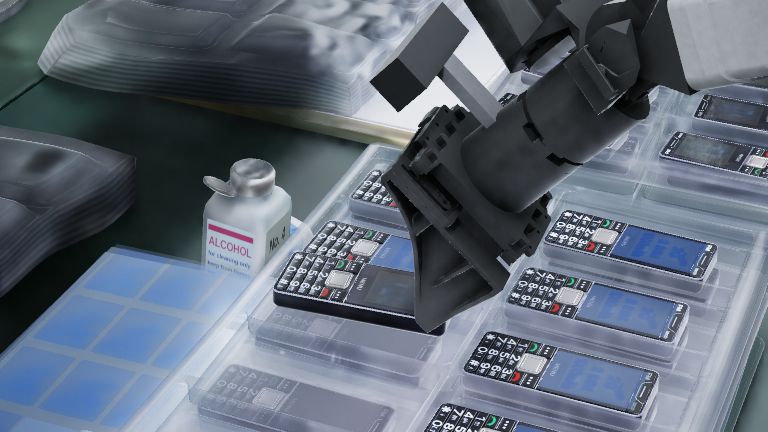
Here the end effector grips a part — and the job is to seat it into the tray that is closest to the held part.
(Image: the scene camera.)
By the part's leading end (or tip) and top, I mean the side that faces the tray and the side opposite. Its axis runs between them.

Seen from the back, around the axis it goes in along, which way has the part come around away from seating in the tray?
Counterclockwise
